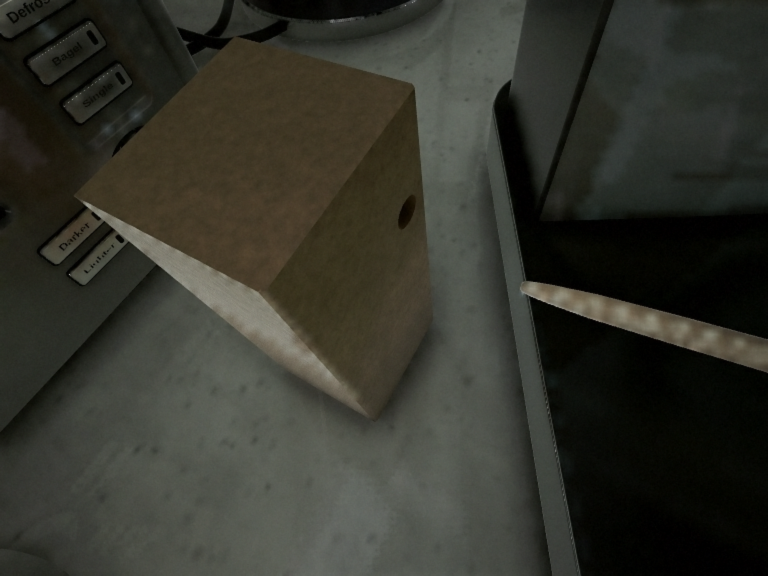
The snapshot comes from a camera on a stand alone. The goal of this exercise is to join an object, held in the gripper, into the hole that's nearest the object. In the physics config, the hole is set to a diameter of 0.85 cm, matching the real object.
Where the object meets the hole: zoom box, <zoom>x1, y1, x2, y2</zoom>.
<zoom>250, 70, 610, 430</zoom>
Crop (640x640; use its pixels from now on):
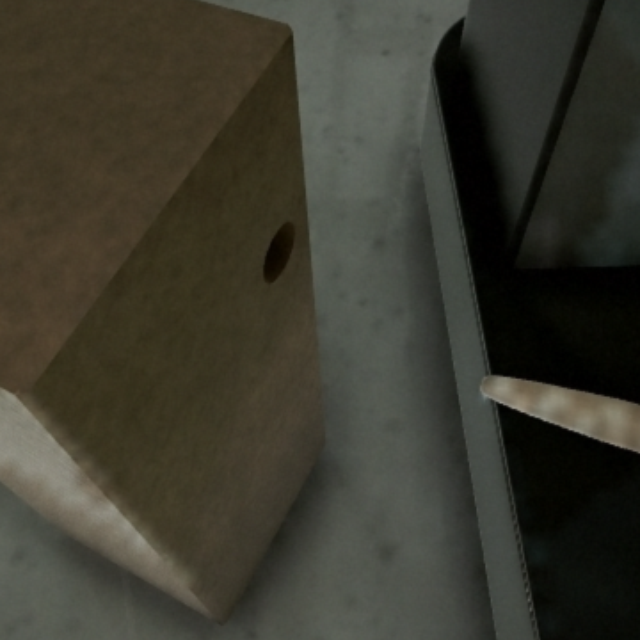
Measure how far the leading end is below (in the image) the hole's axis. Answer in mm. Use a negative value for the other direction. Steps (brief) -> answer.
Leading end at [482, 383], hole at [279, 253]
Gap along the axis ≈ 30.0 mm
Pushed straight in, it lands at [269, 297]
Its miss has a component of 44.9 px toward the bottom of the picture
Scale that way ≈ 7.54 px/mm
Offset = 44.9 / 7.54 = 6.0 mm
=> 6.0
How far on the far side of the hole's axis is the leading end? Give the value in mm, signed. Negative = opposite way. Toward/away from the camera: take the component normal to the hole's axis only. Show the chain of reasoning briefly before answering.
Leading end at [482, 383], hole at [279, 253]
Gap along the axis ≈ 30.0 mm
Pushed straight in, it lands at [269, 297]
Its miss has a component of 7.5 px further from the camera
Scale that way ≈ 2.56 px/mm
Offset = 7.5 / 2.56 = 2.9 mm
=> 2.9
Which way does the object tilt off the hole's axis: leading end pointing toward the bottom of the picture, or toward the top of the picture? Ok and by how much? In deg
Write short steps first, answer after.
Leading end at [482, 383]
10 mm back along its center line: [566, 407]
If it were straight, that would be at [563, 416]
The difference has a component of 9.7 px toward the top of the picture
At about 8.51 px/mm, that's 9.7 / 8.51 = 1.1 mm
Its back end leans asin(1.1 / 10) = 6° that way, so its leading end points toward the bottom of the picture
=> Down, 6 degrees
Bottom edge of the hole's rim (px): [267, 283]
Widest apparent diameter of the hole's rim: 67 px
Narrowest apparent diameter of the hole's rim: 23 px
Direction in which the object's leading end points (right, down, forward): [-0.88, -0.29, 0.38]
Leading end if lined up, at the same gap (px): [501, 337]
